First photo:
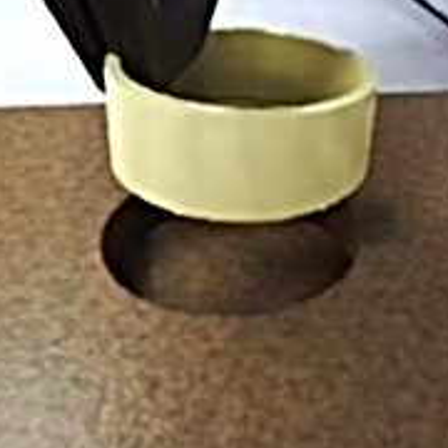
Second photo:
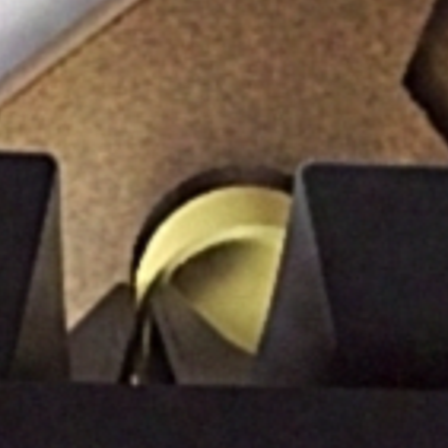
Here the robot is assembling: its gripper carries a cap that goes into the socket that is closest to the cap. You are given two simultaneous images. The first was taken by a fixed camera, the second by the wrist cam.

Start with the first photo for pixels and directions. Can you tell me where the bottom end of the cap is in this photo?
(245, 160)
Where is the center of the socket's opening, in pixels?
(237, 228)
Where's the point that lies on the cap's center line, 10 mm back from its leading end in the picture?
(247, 86)
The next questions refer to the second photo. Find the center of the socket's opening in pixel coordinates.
(240, 273)
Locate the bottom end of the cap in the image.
(244, 293)
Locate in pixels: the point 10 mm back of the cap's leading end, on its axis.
(249, 332)
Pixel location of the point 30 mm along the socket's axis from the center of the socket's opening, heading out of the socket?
(256, 405)
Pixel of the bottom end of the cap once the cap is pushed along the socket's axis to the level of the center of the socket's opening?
(240, 259)
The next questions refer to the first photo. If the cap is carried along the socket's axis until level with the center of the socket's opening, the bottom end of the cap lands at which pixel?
(244, 219)
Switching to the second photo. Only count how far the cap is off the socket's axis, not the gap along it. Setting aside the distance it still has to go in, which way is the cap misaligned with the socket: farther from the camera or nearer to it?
Nearer
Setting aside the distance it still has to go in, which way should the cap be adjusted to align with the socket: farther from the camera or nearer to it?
Farther
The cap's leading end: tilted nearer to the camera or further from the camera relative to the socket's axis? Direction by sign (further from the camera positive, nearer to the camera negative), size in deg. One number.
2
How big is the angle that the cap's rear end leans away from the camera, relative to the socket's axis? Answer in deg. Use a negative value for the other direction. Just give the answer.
-2
